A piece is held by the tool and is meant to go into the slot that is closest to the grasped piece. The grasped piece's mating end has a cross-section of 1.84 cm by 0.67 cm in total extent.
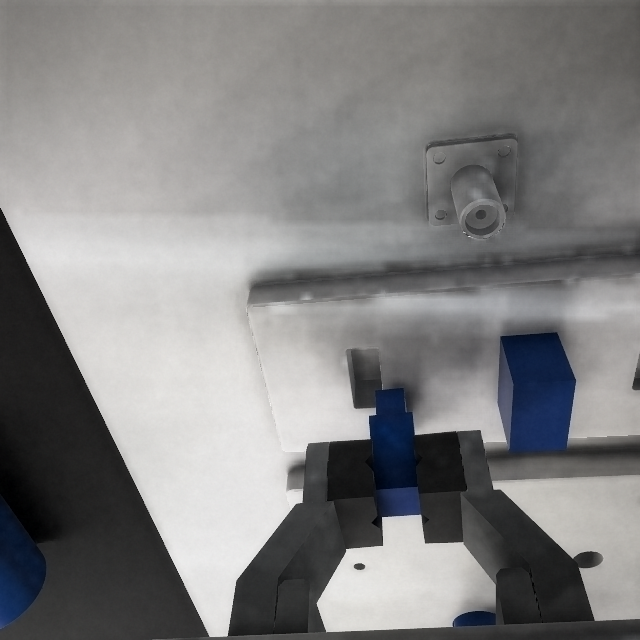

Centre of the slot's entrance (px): (365, 379)
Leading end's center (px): (393, 416)
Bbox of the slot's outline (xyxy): [345, 347, 384, 409]
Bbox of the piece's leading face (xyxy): [375, 387, 410, 442]
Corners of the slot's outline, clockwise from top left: (345, 349), (378, 347), (384, 407), (354, 409)
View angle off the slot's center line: 42.8°
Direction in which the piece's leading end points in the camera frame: [0.04, -0.61, 0.79]
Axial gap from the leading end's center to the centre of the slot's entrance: 2.7 mm
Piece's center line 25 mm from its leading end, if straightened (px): (397, 501)
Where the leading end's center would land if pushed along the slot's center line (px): (392, 408)
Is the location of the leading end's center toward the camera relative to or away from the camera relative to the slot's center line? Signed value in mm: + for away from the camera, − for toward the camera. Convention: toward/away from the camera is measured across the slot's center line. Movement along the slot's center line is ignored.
9.9
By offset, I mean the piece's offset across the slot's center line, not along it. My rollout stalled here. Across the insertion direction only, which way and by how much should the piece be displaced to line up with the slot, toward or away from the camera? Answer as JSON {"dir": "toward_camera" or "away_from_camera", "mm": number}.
{"dir": "toward_camera", "mm": 9.9}
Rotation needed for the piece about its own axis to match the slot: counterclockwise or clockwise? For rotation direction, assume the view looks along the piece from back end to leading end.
Clockwise
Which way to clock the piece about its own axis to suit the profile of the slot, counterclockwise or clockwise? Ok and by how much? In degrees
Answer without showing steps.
Clockwise, 1.9°
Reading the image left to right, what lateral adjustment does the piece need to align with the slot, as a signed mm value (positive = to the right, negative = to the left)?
-6.4 mm
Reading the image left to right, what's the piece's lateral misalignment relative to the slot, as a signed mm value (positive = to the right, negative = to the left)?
+6.4 mm
